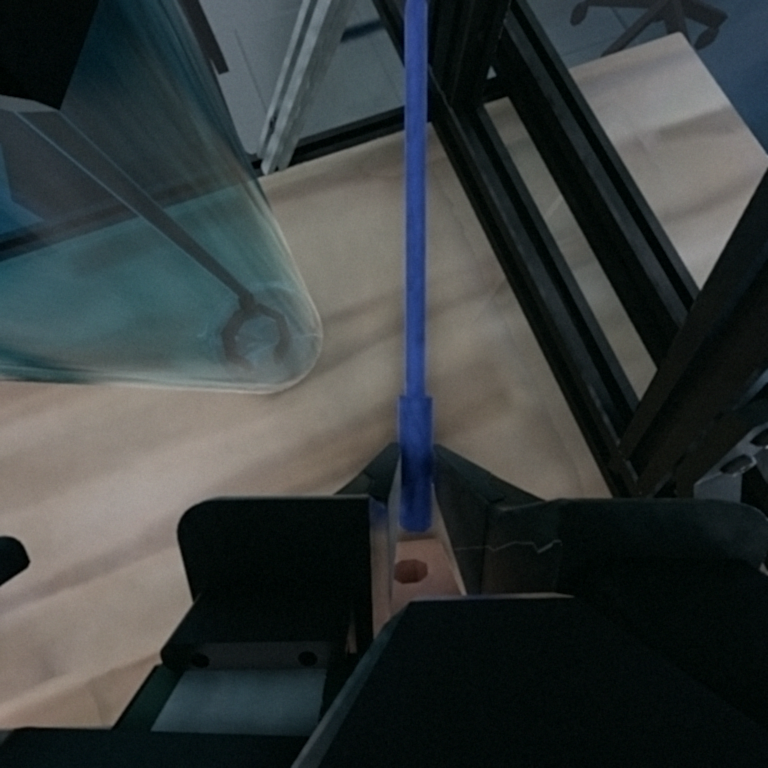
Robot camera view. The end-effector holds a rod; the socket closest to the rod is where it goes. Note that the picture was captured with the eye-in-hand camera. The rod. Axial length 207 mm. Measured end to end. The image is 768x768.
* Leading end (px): [414, 522]
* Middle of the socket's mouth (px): [409, 570]
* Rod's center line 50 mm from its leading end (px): [415, 407]
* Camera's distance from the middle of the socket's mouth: 12.6 cm
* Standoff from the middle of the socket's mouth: 17.0 mm
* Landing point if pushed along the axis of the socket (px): [420, 564]
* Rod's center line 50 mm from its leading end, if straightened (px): [400, 407]
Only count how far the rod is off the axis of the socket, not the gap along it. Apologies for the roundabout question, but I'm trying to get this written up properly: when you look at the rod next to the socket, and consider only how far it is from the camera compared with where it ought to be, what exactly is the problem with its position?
It's too far from the camera
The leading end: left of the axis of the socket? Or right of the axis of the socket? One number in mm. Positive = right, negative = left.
4.7
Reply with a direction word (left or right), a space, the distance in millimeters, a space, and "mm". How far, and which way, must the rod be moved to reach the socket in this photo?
left 4.7 mm
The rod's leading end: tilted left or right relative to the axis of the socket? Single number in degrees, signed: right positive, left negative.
-7
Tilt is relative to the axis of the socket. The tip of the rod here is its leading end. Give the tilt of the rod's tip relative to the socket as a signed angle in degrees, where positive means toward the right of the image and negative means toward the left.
-7°
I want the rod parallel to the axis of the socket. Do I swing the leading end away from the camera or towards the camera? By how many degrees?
Towards, 11°
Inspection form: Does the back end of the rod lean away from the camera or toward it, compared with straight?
The back end leans 11° toward the camera.
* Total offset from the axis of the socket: 5.8 mm
